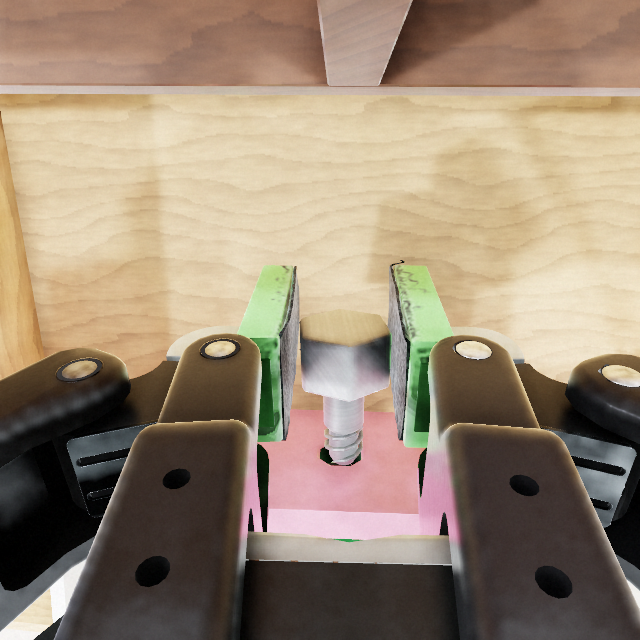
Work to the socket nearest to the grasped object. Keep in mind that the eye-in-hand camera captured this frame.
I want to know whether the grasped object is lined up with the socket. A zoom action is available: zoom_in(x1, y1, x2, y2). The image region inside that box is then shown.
zoom_in(240, 260, 540, 560)
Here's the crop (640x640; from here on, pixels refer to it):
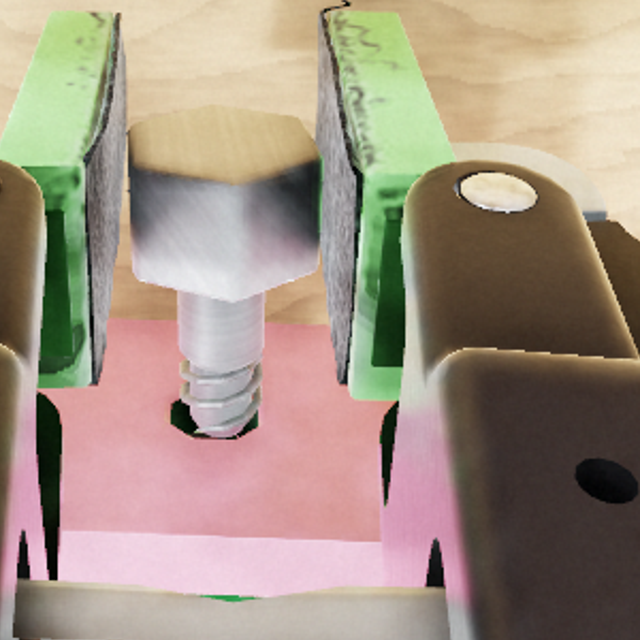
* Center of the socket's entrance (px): [214, 409]
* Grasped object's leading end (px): [220, 425]
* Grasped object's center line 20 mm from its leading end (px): [221, 277]
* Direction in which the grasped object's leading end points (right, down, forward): [0.01, 0.93, 0.36]
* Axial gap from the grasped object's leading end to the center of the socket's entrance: 4 mm
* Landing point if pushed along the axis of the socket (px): [220, 456]
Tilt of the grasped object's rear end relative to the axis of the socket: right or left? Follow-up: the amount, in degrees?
1° left
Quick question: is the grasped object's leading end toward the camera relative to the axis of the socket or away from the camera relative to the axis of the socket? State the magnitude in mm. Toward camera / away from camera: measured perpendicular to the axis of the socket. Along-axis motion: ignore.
10 mm toward
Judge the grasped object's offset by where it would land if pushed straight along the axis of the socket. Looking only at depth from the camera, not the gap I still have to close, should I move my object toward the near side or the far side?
Toward the far side.
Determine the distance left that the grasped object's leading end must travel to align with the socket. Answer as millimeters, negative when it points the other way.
1
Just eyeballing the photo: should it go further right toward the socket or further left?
It should go further left.
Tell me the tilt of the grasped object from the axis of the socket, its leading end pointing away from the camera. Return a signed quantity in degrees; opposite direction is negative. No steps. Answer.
3
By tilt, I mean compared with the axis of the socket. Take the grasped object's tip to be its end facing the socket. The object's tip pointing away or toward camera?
away
